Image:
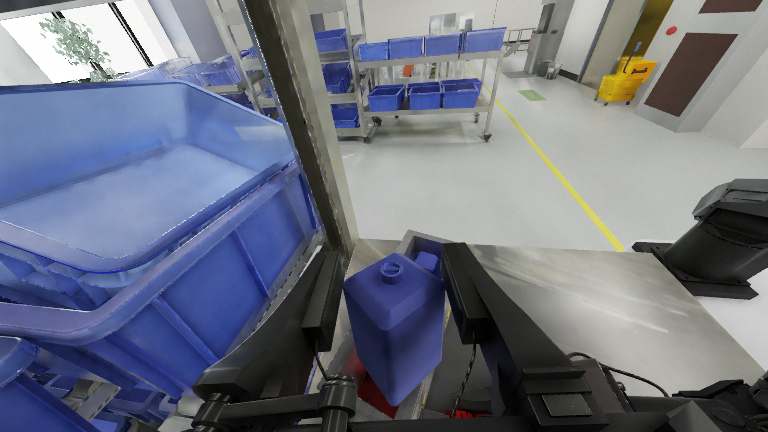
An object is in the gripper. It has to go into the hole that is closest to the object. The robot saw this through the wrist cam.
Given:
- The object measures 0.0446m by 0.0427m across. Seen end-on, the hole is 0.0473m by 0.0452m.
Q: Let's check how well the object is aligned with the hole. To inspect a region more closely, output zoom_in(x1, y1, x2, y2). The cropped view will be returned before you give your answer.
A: zoom_in(270, 202, 500, 432)
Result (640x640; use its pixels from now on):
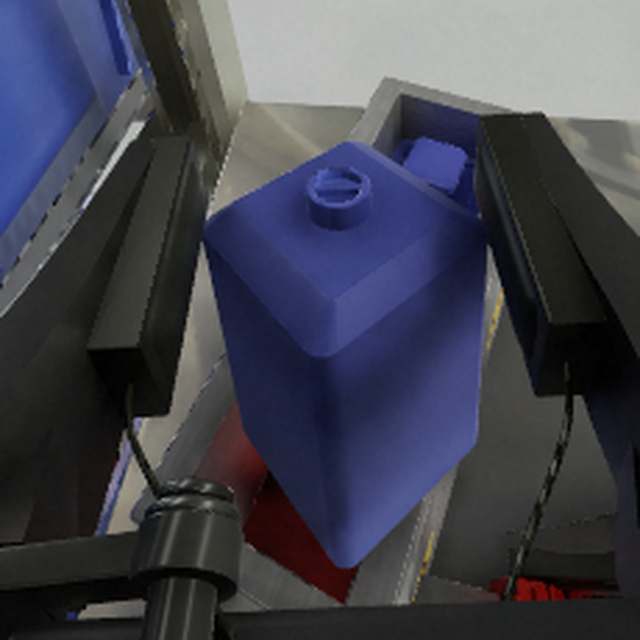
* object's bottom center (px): [357, 430]
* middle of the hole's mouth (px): [303, 447]
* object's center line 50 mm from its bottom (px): [345, 288]
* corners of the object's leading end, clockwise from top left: [237, 422], [367, 324], [483, 437], [343, 579]
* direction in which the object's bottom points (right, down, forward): [0.08, 0.89, 0.45]
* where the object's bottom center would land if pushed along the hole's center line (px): [358, 443]
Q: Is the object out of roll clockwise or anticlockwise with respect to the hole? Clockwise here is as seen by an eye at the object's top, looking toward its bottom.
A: clockwise
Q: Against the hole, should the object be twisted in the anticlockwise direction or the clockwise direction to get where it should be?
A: anticlockwise
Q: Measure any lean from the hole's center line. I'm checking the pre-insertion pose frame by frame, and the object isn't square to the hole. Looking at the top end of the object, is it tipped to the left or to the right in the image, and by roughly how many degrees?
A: To the right, about 3°
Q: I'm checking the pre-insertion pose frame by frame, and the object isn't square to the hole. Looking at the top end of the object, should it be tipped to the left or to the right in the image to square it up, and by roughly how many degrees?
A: To the left, about 3°
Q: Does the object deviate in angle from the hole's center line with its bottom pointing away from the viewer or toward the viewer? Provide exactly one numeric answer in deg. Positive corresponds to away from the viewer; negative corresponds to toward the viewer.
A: -13
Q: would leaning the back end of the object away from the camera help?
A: no
